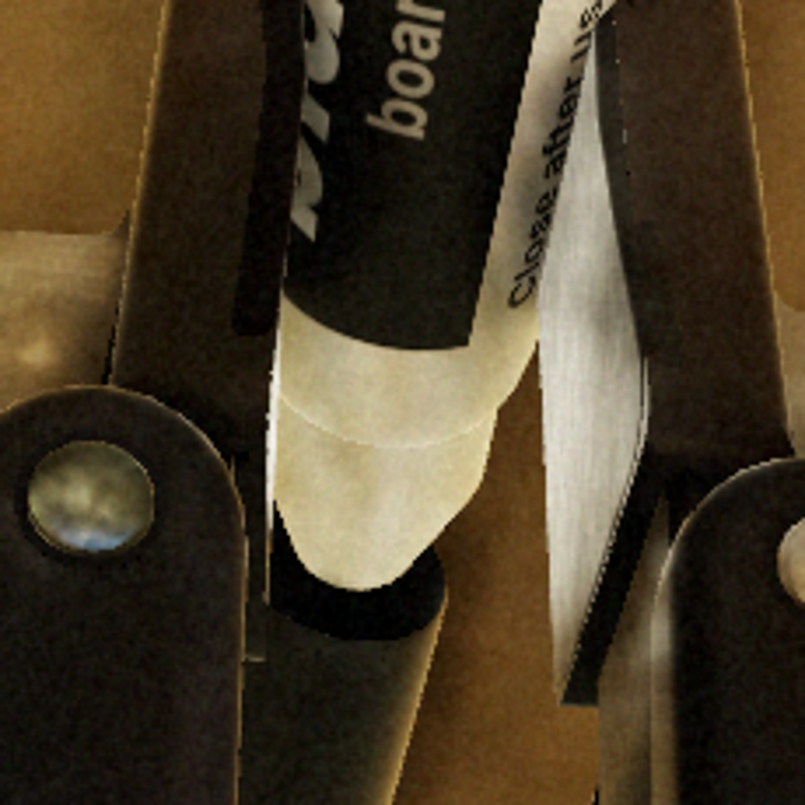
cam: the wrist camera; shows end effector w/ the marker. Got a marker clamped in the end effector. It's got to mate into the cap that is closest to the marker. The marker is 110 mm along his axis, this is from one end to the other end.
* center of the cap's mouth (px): [340, 564]
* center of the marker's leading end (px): [354, 537]
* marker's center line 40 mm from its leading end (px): [431, 87]
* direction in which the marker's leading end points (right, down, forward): [-0.08, 0.72, 0.68]
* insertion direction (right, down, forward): [-0.25, 0.82, 0.51]
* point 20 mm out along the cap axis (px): [421, 337]
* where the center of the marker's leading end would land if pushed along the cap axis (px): [328, 609]
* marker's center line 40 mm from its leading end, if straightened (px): [541, 18]
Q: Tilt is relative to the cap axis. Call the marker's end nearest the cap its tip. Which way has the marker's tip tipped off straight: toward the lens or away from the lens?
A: Away from the lens, by 13.5°.
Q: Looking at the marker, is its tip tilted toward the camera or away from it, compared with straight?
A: away
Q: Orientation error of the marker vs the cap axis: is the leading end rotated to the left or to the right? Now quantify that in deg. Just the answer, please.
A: right, 6.1°
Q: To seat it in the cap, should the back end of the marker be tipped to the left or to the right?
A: right
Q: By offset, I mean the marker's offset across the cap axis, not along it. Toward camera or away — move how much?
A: 4.6 mm away from the camera.
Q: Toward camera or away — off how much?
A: 4.6 mm toward the camera.
